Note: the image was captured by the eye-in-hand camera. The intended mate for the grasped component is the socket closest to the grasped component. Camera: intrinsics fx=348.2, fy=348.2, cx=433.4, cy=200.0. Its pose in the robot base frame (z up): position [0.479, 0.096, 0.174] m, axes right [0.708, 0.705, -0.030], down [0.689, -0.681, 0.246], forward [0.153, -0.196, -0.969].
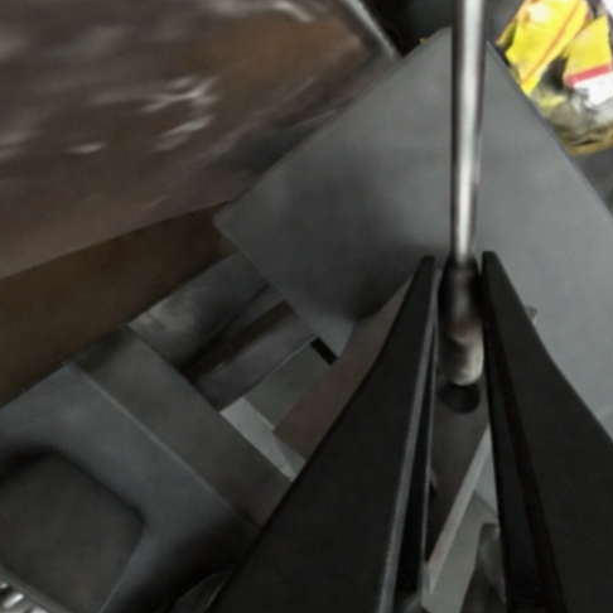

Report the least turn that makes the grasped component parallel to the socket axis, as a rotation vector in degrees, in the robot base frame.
[-2, -2, 0]

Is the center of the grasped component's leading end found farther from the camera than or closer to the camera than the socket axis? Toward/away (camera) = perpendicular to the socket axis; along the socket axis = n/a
farther

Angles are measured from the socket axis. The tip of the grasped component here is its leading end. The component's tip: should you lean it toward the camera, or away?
toward

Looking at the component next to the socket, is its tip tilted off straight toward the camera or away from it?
Its tip is tilted off away from the camera.
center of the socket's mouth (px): (457, 390)
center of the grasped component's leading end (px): (458, 364)
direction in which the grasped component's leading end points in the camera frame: [0.02, 0.81, 0.58]
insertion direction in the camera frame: [0.02, 0.85, 0.53]
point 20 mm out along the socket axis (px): (458, 352)
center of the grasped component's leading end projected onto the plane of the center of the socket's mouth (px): (458, 376)
